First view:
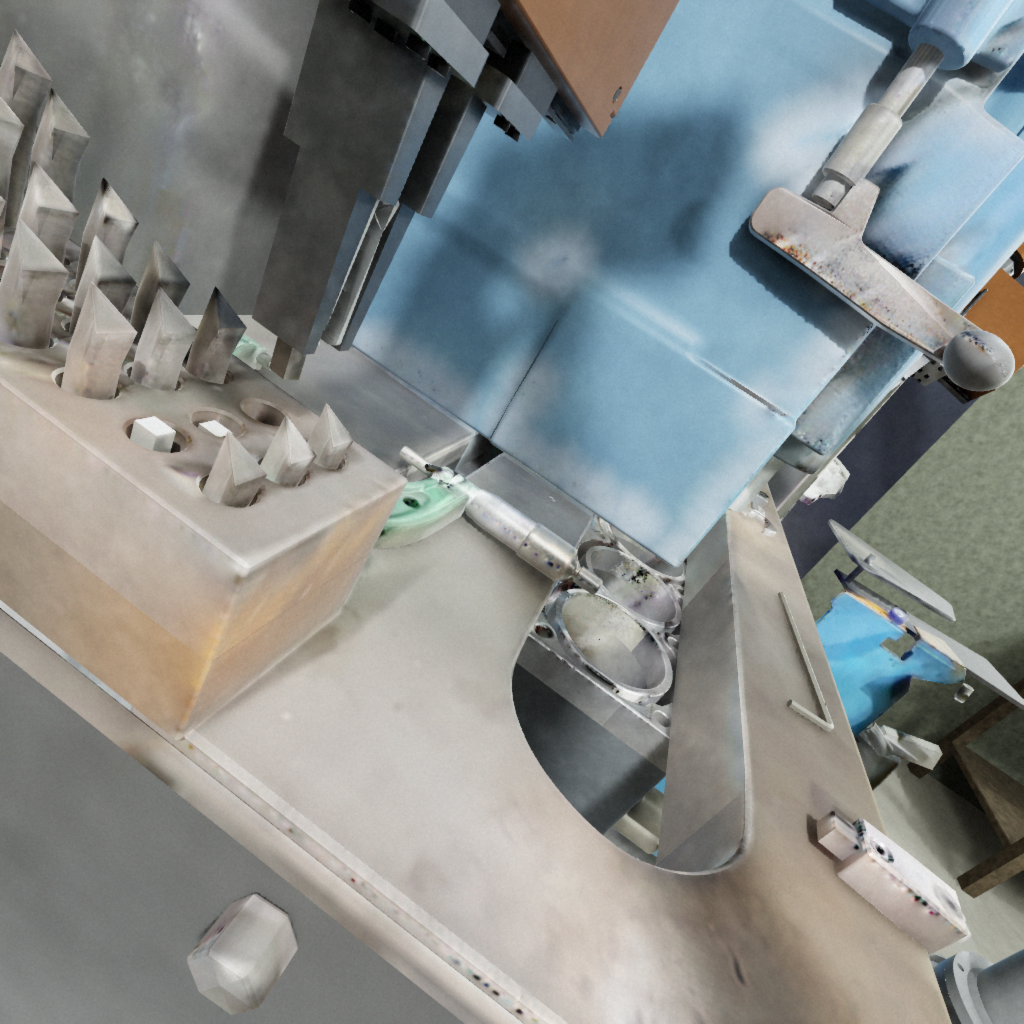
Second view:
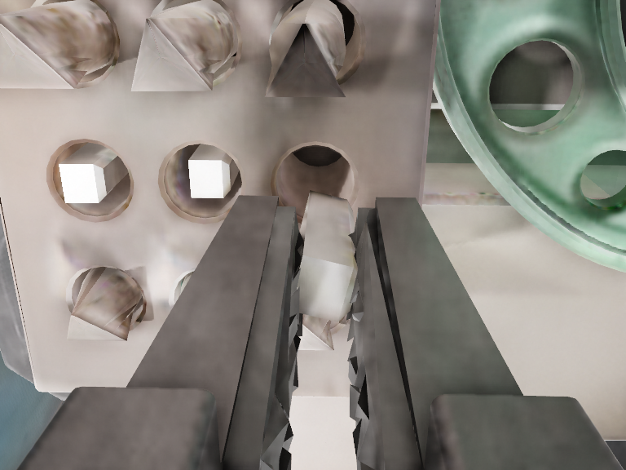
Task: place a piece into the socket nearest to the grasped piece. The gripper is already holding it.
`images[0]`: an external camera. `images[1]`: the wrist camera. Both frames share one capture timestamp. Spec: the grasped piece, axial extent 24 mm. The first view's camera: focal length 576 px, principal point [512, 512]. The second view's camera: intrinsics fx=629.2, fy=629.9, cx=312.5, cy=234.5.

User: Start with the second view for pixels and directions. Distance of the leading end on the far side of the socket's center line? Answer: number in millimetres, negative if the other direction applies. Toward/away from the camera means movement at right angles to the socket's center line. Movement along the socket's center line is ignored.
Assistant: 0.4
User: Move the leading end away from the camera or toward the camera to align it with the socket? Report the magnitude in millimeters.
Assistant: 0.4 mm toward
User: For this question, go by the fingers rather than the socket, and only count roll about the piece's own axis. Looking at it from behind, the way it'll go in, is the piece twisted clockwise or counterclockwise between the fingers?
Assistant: clockwise
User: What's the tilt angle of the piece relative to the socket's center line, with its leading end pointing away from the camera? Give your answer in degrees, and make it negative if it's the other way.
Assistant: 4
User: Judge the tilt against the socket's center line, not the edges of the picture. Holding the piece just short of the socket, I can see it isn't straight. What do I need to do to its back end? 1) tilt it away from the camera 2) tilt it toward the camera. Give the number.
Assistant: 1
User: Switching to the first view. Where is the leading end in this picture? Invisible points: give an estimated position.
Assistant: [285, 374]
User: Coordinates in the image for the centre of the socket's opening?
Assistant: [265, 412]
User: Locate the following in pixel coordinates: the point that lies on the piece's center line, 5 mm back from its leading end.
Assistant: [290, 356]
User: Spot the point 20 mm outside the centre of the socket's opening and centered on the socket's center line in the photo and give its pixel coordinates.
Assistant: [289, 346]
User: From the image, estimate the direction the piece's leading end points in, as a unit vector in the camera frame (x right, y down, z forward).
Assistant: [-0.43, 0.80, 0.42]
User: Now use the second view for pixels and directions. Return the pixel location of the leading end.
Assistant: [326, 217]
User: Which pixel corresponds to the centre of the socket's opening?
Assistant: [314, 184]
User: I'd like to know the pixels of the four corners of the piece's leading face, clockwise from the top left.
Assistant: [310, 190], [354, 201], [342, 243], [299, 232]
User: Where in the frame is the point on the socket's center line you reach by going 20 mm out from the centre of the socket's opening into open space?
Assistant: [311, 237]
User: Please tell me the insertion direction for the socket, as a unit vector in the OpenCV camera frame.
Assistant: [0.02, -0.39, 0.92]
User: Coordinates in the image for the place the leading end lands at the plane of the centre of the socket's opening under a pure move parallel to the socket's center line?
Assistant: [327, 187]
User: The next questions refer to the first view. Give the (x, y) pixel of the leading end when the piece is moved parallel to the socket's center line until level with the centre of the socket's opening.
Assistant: [271, 411]
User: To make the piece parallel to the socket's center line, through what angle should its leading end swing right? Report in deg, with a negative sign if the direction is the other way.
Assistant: -3
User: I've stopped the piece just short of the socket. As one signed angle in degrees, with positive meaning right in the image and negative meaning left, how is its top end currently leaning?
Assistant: -3°
